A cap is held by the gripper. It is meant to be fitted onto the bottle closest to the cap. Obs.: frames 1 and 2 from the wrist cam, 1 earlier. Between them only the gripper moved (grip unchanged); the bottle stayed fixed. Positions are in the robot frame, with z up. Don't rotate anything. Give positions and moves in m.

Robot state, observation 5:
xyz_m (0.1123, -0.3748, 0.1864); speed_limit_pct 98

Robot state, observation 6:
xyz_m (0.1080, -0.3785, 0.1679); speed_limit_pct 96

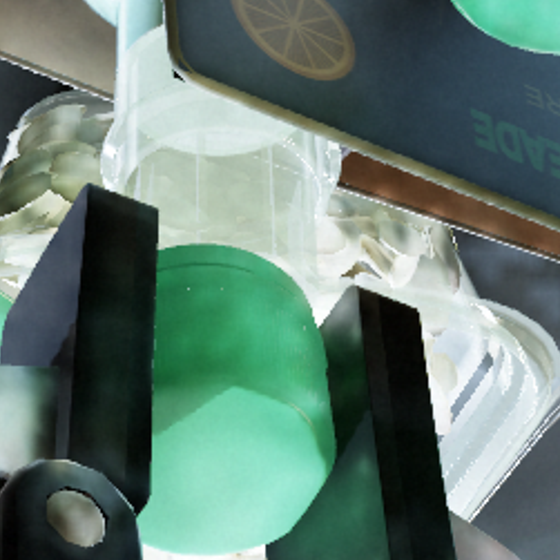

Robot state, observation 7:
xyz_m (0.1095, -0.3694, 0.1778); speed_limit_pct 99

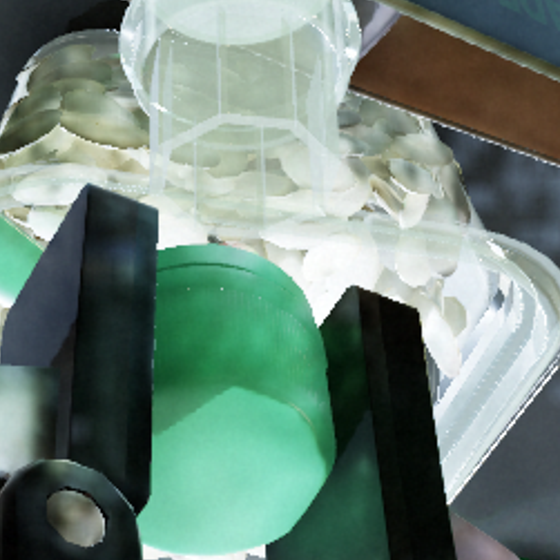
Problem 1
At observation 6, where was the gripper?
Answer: (0.1080, -0.3785, 0.1679)

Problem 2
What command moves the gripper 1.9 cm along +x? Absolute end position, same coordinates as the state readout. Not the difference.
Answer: (0.1285, -0.3694, 0.1778)
